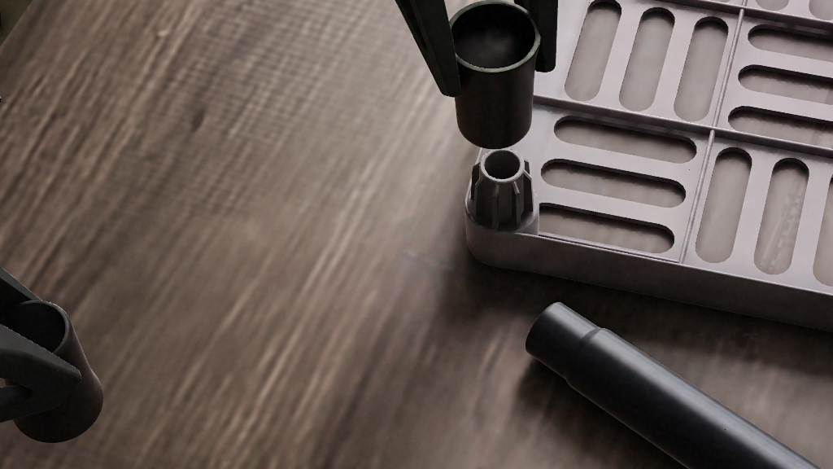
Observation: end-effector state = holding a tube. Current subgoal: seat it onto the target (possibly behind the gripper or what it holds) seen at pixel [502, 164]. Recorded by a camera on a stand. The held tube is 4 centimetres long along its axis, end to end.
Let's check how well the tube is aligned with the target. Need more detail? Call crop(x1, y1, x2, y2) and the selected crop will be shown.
crop(340, 0, 600, 260)
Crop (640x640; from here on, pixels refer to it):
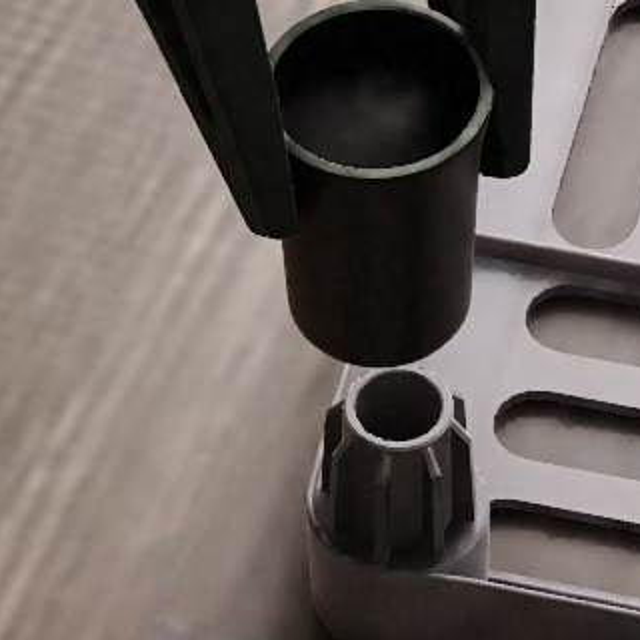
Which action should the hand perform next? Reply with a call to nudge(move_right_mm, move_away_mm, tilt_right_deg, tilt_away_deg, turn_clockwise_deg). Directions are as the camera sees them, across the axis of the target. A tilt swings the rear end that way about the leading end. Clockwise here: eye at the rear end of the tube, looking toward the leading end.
nudge(2.4, 7.8, 1, 1, 0)
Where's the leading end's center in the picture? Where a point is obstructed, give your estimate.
[379, 301]
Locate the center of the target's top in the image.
[399, 405]
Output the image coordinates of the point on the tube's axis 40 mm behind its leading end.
[374, 86]
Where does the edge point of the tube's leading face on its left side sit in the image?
[288, 302]
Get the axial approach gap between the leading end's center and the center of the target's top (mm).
30.3 mm
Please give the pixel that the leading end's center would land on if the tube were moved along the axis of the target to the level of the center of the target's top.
[380, 452]
